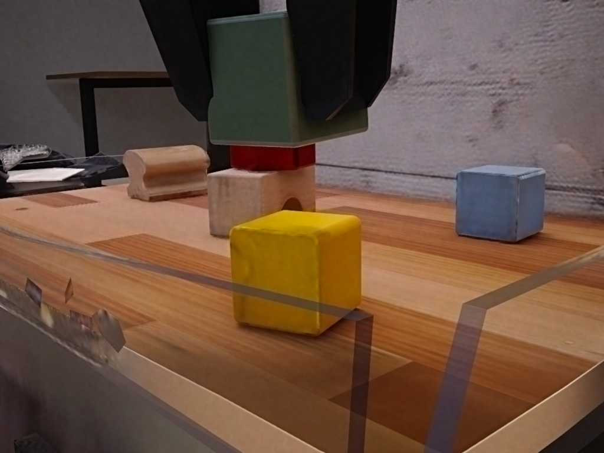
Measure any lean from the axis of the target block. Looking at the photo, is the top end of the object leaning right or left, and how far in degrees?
Left, 2°

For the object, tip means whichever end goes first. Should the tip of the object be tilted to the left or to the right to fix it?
The tip should be tilted to the left.

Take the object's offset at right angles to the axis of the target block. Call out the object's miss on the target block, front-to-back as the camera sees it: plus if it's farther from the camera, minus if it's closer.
-21 mm

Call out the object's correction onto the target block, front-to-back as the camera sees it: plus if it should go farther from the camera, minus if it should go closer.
+21 mm

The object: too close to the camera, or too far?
Too close

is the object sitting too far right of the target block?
no

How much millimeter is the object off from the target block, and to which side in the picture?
1 mm to the left

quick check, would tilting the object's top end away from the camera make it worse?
no
